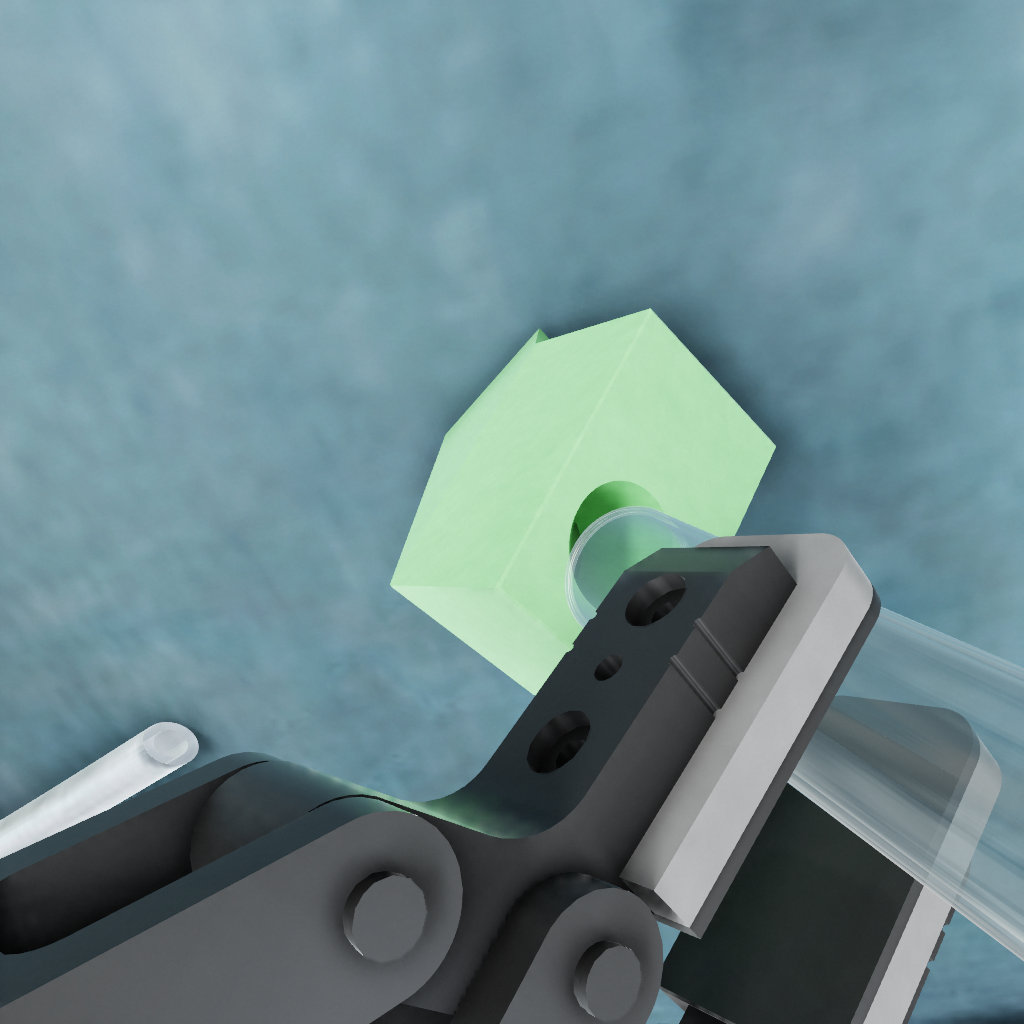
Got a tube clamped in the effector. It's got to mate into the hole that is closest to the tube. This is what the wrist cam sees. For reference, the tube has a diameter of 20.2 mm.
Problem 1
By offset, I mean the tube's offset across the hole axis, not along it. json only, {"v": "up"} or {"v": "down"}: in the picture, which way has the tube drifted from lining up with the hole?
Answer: {"v": "down"}

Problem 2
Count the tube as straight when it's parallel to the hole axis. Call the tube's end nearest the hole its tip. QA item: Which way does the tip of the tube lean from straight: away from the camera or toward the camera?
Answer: The tip leans 14.3° away from the camera.

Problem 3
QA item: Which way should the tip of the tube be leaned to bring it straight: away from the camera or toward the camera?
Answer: The tip should be leaned 14.3° toward the camera.

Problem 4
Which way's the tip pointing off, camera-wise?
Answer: Away from the camera.

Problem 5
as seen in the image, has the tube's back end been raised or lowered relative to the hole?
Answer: it's been lowered.

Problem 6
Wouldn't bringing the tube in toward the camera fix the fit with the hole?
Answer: No
